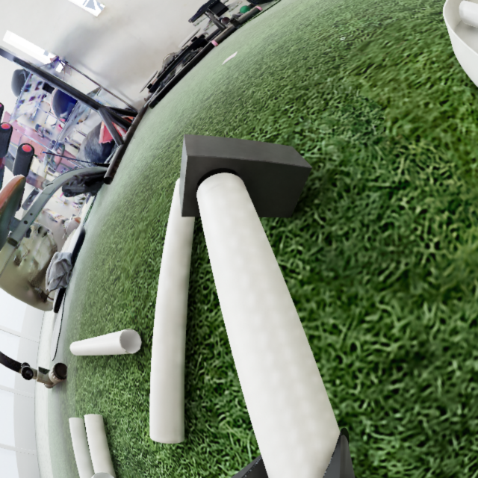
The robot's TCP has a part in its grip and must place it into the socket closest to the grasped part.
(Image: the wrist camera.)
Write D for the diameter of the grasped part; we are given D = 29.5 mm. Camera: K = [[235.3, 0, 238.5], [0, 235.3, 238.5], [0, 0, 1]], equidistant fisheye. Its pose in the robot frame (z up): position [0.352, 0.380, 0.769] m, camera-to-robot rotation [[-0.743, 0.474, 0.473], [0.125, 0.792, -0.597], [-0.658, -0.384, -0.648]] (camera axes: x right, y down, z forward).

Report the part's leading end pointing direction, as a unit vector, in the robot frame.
[0.10, -0.99, 0.07]
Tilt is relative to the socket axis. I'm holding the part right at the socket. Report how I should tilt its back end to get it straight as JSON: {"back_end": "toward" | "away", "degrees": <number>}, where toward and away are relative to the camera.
{"back_end": "toward", "degrees": 5}
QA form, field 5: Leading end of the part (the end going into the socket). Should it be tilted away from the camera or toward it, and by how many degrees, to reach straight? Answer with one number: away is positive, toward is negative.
5°
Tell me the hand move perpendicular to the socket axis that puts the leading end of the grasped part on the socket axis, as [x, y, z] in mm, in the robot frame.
[0.2, 0.0, -0.5]
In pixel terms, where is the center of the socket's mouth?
x=220, y=189
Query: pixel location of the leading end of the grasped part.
x=221, y=192
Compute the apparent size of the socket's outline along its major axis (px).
49
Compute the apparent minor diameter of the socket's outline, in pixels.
39
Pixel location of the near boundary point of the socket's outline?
x=213, y=169
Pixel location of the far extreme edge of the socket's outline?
x=225, y=207
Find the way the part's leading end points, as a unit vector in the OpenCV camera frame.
[-0.25, -0.77, 0.59]
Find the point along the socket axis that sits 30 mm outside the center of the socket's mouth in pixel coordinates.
x=230, y=221
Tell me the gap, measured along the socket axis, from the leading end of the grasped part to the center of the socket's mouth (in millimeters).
4.1
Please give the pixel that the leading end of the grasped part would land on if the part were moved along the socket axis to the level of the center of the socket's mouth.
x=219, y=188
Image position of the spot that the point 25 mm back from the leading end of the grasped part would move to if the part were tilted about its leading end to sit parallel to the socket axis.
x=229, y=219
